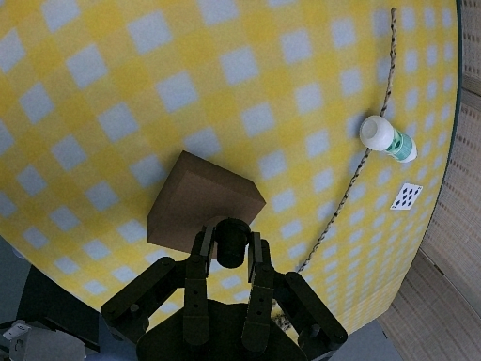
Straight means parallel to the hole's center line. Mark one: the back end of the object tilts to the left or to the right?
left
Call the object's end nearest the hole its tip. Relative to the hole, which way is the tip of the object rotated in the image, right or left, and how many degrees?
Right, 18 degrees
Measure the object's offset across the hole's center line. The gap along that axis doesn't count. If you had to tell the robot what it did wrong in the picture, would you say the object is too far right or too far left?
I'd say it's too far right.
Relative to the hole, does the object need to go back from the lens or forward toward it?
Back from the lens, 10.5 mm.
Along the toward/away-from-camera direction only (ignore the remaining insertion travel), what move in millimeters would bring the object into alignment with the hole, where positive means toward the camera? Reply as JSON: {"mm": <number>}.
{"mm": -10.5}
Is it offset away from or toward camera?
Toward
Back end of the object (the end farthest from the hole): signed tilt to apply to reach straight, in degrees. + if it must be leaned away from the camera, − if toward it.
6°
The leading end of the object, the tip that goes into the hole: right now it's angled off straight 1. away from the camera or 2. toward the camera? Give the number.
1
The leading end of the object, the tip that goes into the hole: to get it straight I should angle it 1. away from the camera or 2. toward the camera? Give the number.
2
